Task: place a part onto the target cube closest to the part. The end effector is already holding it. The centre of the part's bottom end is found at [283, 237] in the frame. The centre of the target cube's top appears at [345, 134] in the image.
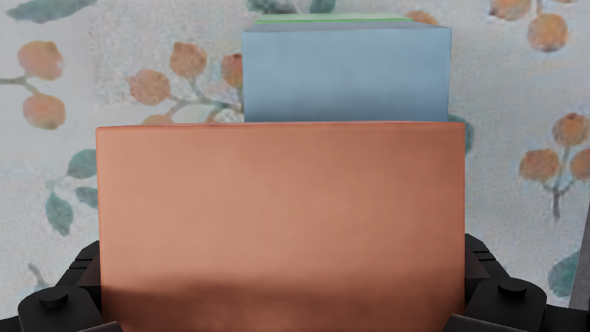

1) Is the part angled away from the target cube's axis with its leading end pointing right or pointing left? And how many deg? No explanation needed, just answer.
Left, 3°
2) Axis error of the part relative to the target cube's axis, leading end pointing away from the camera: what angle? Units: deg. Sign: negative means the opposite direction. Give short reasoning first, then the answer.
If it were straight, the part would be seen about 22° from end-on
It's seen about 11° from end-on
Its tail end leans 22 - 11 = 11° toward the camera, so its leading end points away from the camera
So: 11
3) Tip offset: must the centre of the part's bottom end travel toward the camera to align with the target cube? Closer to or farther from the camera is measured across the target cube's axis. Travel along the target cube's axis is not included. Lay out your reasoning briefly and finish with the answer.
Leading end at [283, 237], target cube at [345, 134]
Gap along the axis ≈ 31.2 mm
Pushed straight on, it lands at [285, 203]
Its miss has a component of 61.8 px away from the camera
Scale that way ≈ 2.75 px/mm
Offset = 61.8 / 2.75 = 22.5 mm
So: Yes
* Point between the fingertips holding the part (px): [283, 253]
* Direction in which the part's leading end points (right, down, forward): [-0.03, -0.07, 1.00]
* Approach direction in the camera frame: [0.00, -0.27, 0.96]
